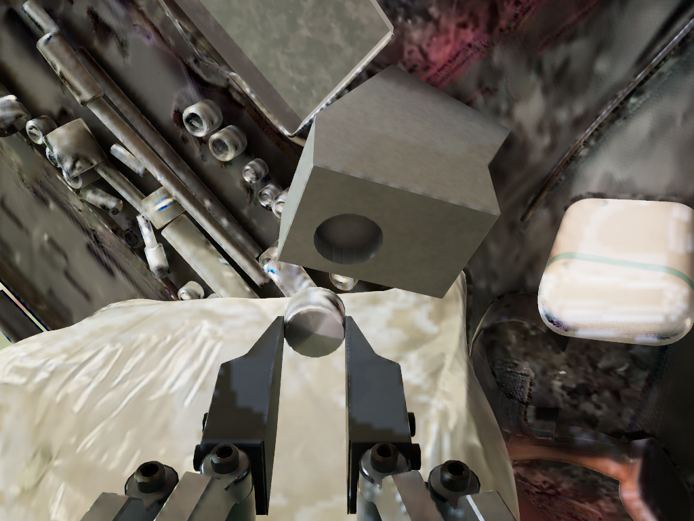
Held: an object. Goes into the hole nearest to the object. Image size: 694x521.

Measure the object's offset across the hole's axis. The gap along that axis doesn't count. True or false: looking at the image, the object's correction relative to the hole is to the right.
True

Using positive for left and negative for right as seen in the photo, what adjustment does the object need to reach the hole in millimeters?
-10.0 mm

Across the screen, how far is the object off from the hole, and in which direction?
10.0 mm to the left

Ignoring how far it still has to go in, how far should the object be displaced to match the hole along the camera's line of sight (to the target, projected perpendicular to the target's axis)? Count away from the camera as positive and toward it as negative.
-7.5 mm

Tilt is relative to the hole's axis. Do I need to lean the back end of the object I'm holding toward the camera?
No.
